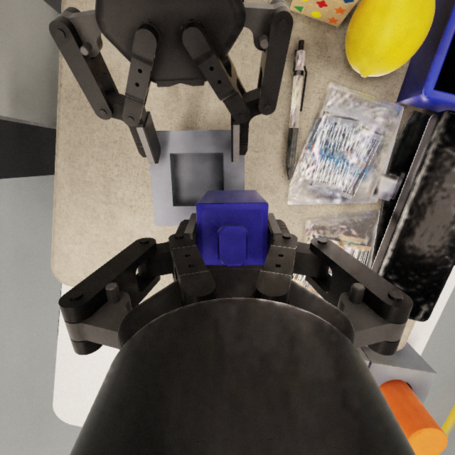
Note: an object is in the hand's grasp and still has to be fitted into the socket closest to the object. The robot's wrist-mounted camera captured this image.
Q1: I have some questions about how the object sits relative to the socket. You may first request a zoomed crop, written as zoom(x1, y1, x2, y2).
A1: zoom(110, 110, 290, 290)
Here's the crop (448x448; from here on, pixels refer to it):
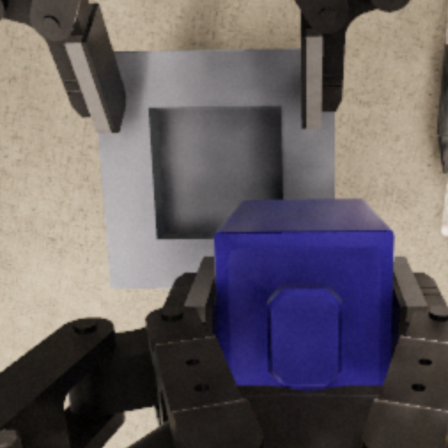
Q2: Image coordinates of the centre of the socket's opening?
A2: (217, 174)
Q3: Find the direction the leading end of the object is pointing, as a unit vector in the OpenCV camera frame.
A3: [0.01, -0.24, 0.97]
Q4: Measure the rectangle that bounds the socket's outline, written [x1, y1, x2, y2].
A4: [147, 104, 284, 239]
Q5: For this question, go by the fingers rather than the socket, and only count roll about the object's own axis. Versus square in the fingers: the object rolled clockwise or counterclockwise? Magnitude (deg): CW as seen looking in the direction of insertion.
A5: 0.8° counterclockwise
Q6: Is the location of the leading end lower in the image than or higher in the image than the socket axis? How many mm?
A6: 30.0 mm lower
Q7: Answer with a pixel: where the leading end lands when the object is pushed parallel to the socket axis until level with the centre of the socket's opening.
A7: (304, 253)
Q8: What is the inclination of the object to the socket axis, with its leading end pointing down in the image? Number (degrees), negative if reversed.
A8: 0.4
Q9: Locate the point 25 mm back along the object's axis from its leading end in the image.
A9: (303, 274)
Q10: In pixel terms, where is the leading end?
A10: (303, 259)
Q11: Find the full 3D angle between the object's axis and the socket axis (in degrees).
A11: 1.0
